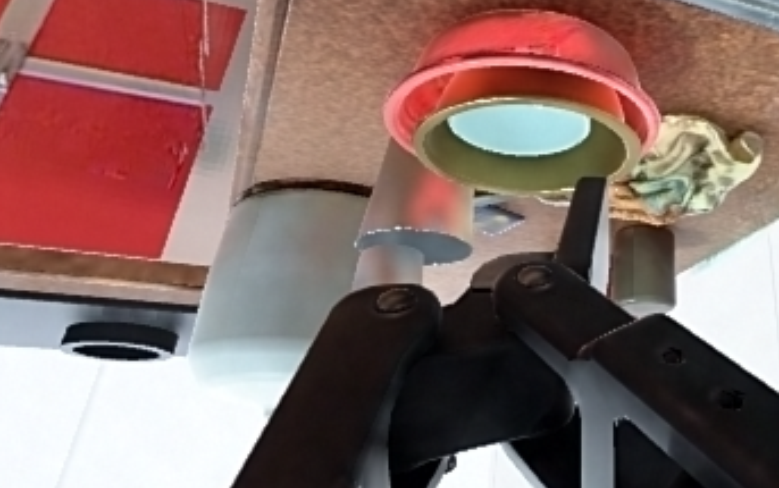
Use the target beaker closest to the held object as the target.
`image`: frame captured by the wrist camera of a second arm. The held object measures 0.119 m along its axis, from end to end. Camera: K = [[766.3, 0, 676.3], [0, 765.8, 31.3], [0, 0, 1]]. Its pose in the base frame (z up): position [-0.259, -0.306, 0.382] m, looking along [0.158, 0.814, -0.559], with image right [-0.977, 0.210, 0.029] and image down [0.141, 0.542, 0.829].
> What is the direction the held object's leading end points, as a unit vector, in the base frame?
[0.03, -0.03, -1.00]
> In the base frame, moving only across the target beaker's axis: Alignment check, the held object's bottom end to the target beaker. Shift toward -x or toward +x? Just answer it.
-x
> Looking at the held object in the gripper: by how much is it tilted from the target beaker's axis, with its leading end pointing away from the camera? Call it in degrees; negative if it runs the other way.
0
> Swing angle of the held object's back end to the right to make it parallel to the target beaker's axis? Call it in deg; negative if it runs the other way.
-2
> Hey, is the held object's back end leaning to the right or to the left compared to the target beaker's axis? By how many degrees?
right, 2°
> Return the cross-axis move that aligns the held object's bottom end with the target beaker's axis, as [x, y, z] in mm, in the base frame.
[-17.9, 9.7, 0.0]
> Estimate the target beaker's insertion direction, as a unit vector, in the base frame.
[0.00, 0.00, -1.00]
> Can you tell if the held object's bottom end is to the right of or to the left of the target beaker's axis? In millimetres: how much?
left, 20 mm
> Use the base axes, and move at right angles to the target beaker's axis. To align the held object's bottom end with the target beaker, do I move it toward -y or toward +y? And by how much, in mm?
Unclear from this view: somewhere between 4 mm -y and 12 mm +y. A closer look or another angle would help.
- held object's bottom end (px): (392, 252)
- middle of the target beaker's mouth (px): (415, 248)
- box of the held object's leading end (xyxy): [362, 243, 422, 261]
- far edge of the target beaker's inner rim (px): (411, 265)
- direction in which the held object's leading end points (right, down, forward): [-0.07, -0.84, 0.54]
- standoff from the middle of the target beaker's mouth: 6 mm
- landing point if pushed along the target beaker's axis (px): (393, 247)
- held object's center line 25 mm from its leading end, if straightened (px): (388, 278)
